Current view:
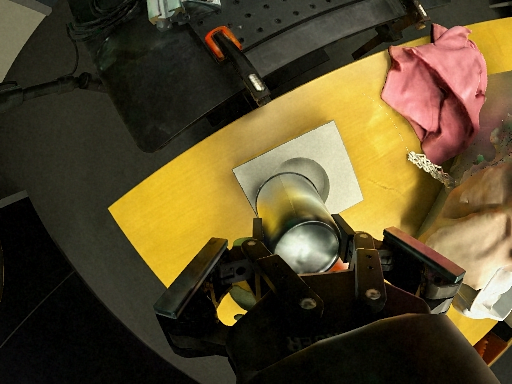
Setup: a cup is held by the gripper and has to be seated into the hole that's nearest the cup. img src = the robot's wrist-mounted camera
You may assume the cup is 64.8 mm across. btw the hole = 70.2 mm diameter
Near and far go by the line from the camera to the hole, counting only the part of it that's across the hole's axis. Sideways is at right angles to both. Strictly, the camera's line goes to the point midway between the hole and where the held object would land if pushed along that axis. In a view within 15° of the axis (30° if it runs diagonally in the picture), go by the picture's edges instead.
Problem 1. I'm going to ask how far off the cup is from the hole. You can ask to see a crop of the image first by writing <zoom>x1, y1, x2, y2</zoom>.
<zoom>170, 110, 330, 270</zoom>
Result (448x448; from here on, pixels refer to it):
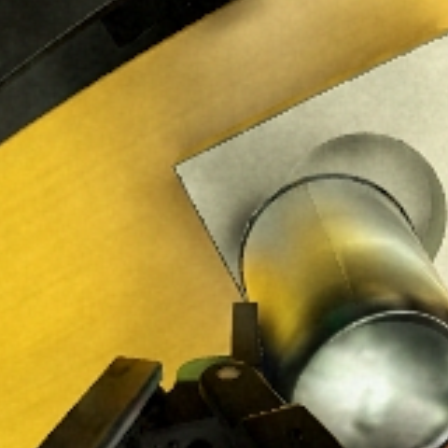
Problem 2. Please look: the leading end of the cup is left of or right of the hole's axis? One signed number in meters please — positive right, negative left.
-0.018
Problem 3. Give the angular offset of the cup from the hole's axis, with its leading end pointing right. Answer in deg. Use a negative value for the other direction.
1
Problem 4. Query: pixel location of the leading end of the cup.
x=329, y=261
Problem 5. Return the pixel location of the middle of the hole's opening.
x=362, y=221
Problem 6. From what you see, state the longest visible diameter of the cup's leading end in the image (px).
180 px
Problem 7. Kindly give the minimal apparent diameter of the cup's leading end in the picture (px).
167 px
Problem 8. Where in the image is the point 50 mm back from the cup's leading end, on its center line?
x=353, y=321
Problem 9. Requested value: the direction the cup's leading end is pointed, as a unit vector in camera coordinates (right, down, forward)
[0.00, -0.29, 0.96]
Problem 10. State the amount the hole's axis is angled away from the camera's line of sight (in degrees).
19°
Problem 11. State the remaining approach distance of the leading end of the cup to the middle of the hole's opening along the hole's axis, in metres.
Unclear at this size: roughly 0.014 to 0.039 m. A closer look would settle it.
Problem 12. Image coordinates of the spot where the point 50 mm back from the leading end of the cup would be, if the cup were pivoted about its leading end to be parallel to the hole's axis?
x=354, y=317
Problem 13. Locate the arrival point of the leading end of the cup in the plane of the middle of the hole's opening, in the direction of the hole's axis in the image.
x=320, y=242
